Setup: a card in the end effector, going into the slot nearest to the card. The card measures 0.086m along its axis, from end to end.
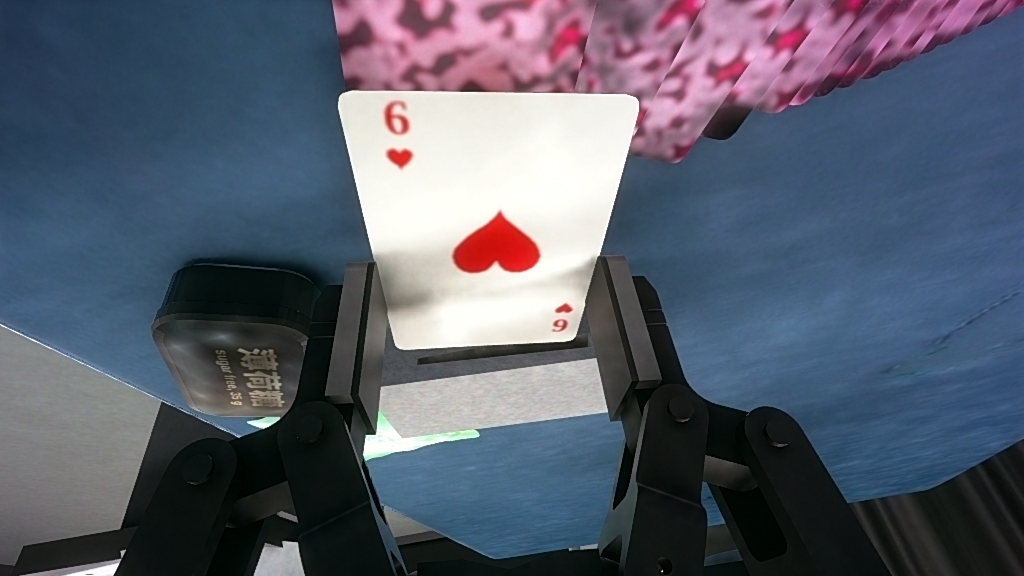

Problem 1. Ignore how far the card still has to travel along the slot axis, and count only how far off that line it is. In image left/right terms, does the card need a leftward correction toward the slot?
No
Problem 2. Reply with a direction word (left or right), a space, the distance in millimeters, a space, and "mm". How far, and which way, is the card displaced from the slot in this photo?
left 4.6 mm
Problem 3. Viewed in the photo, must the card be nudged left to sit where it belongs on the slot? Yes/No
No
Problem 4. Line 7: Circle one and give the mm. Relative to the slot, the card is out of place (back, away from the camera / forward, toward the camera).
Forward, toward the camera, 5.9 mm
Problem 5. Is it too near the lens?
Yes
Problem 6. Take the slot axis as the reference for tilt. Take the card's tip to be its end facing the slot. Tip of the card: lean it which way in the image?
Right
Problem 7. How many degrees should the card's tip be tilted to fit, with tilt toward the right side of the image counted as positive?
9.5°
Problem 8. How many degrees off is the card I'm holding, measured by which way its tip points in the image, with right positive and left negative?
-9.5°
